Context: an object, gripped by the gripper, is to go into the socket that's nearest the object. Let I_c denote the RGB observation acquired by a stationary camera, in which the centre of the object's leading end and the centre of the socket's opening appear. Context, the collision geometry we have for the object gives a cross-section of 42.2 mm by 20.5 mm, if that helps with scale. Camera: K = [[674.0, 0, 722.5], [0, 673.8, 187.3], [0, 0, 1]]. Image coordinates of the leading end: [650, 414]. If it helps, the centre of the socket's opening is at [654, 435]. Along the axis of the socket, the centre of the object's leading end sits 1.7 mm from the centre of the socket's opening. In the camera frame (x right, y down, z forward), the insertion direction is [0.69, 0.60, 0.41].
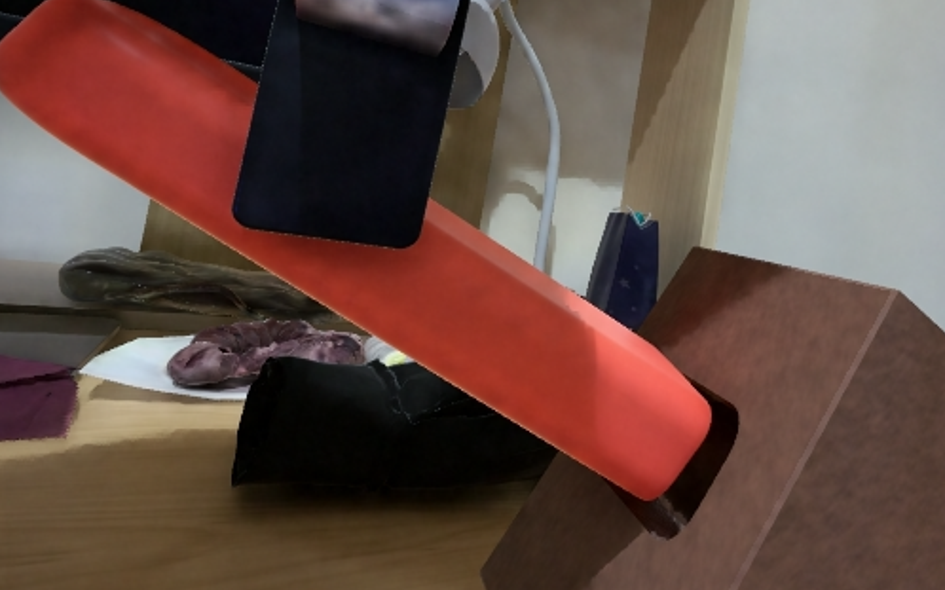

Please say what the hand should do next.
Twist the object 8° counterclockwise, as seen from its tail end. Move the object 2.9 mm down in the image and 2.6 mm closer to the camera. Then push it straight in.

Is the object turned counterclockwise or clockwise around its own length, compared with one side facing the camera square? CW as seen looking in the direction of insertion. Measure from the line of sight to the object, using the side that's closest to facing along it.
clockwise

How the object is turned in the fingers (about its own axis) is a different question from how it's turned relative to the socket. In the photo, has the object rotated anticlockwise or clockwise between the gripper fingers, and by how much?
It has rotated 6° clockwise between the fingers.

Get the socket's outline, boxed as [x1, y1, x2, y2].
[579, 350, 752, 557]

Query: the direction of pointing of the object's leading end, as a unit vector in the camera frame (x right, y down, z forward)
[0.69, 0.60, 0.40]

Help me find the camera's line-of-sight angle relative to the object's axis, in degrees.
60

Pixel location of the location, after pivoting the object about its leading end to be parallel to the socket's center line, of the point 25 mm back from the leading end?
[553, 353]

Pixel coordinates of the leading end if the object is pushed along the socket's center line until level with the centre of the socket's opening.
[656, 418]

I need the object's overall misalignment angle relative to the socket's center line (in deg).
1
